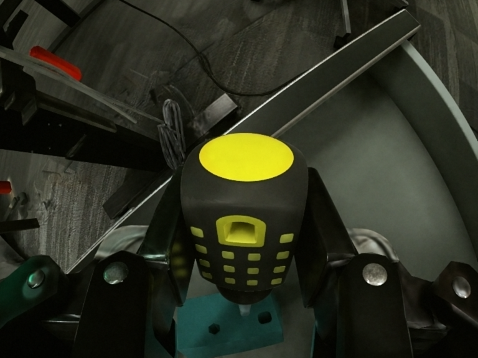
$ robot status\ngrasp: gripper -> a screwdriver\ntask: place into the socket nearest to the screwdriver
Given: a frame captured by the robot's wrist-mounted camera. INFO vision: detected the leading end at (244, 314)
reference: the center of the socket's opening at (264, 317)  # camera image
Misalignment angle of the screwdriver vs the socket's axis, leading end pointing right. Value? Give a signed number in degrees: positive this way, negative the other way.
-8
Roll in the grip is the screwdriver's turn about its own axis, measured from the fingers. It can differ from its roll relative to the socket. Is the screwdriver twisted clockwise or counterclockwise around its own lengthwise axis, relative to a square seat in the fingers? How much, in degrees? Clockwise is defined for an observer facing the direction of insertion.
Unclear from this view: probably between 9 deg clockwise and 20 deg counterclockwise. I'd look again from closer, or from another side.
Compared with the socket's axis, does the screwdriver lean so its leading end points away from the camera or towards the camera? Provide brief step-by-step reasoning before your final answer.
Leading end at (244, 314)
50 mm back along its center line: (245, 266)
If it were straight, that would be at (221, 257)
The difference has a component of 14.2 px towards the camera
At about 2.0 px/mm, that's 14.2 / 2.0 = 7.1 mm
Its rear end leans asin(7.1 / 50) = 8° that way, so its leading end points away from the camera
=> Away
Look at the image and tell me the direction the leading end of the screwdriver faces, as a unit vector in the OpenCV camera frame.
[0.01, 0.80, 0.60]
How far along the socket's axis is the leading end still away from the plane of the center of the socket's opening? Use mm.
12.2 mm
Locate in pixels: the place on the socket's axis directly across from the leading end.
(262, 308)
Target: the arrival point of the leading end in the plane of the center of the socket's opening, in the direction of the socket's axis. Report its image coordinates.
(248, 323)
